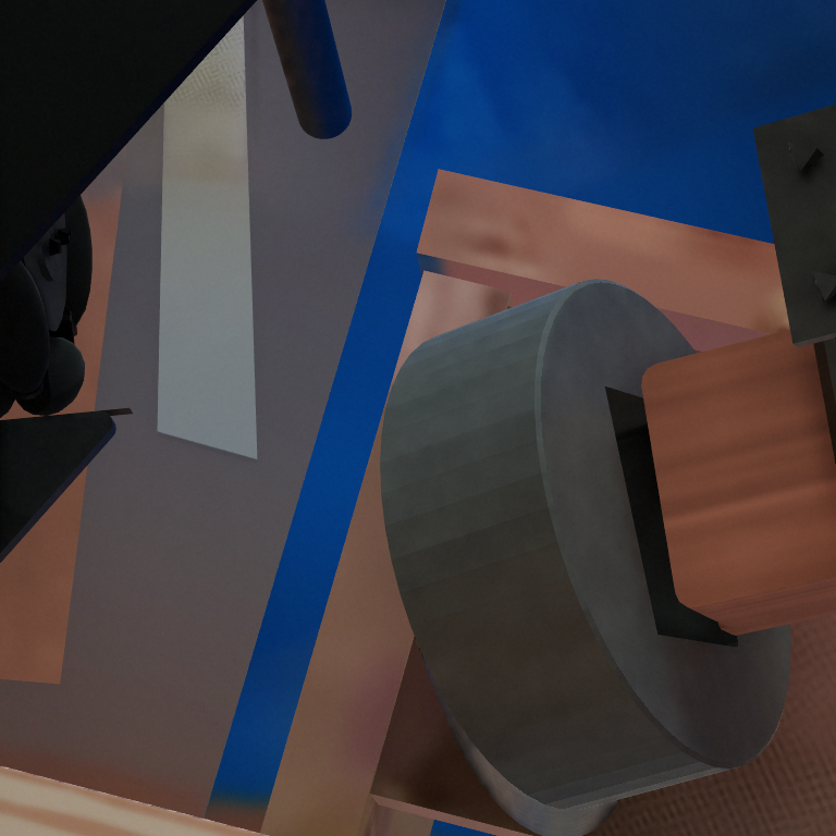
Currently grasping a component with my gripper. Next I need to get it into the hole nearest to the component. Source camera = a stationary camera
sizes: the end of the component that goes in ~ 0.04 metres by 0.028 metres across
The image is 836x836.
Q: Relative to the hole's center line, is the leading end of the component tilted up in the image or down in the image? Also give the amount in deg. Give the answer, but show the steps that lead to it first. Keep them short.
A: Leading end at [686, 504]
20 mm back along its center line: [804, 477]
If it were straight, that would be at [796, 469]
The difference has a component of 9.9 px down in the image
At about 6.31 px/mm, that's 9.9 / 6.31 = 1.6 mm
Its back end leans asin(1.6 / 20) = 5° that way, so its leading end points up in the image
So: up, 5 degrees
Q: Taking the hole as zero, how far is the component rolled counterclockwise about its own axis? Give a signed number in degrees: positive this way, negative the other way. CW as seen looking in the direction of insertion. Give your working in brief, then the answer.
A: Across its leading end, its midline runs from [666, 387] to [706, 624]
Matched to the hole, that would run from [665, 387] to [707, 625]
So it's rolled about 2° clockwise
So: -2
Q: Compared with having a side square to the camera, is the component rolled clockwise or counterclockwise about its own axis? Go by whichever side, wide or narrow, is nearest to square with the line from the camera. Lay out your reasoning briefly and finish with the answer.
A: Across its leading end, its midline runs from [666, 387] to [706, 624]
Square to the camera, that would run from [657, 384] to [715, 625]
So it's rolled about 15° clockwise
So: clockwise
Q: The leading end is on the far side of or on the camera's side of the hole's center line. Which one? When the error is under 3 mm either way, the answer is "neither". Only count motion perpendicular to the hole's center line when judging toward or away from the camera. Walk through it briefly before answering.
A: Leading end at [686, 504], hole at [673, 518]
Gap along the axis ≈ 4.9 mm
Pushed straight in, it lands at [660, 513]
Its miss has a component of 10.6 px towards the camera
Scale that way ≈ 2.53 px/mm
Offset = 10.6 / 2.53 = 4.2 mm
So: camera's side
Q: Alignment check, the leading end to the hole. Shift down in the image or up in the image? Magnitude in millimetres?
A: down, 1.5 mm
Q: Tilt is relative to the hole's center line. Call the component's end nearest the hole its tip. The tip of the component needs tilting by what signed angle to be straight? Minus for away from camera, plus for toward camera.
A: -8°
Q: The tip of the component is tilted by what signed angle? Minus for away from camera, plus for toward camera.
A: +8°
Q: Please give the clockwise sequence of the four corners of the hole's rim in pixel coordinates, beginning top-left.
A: [604, 386], [687, 411], [739, 647], [657, 634]
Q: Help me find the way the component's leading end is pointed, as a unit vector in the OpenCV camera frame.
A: [-0.91, 0.23, 0.35]
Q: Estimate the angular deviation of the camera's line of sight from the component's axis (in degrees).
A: 74 degrees
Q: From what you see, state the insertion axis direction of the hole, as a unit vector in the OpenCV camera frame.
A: [-0.83, 0.30, 0.48]
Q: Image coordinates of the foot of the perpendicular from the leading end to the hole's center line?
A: [699, 510]
